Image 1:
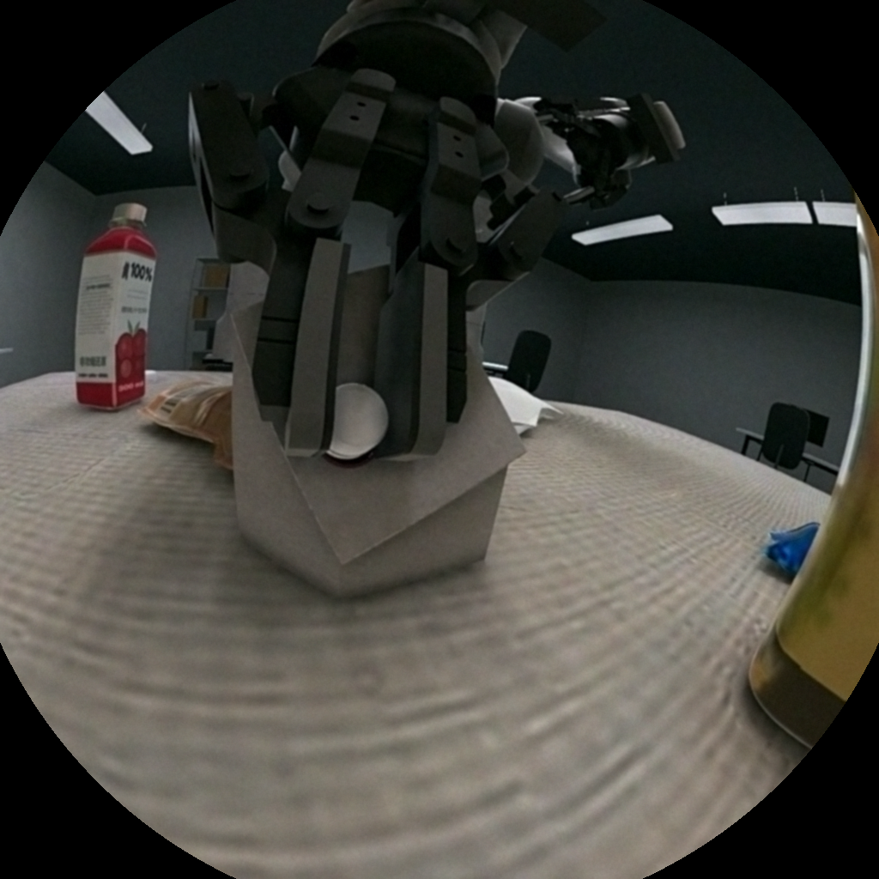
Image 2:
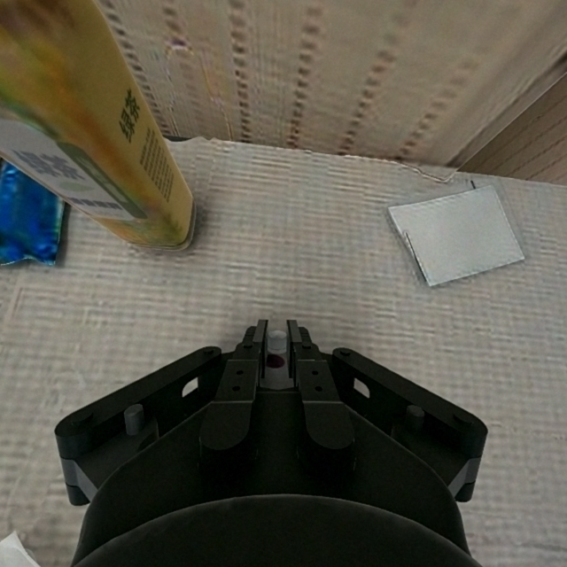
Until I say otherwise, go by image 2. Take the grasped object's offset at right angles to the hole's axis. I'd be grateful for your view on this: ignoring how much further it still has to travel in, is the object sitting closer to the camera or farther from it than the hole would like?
farther
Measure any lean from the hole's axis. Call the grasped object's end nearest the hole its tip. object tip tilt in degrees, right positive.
7
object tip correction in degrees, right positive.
-7
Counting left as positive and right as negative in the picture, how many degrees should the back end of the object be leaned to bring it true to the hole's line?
-7°
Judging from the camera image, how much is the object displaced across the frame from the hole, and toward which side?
1.6 mm toward the right
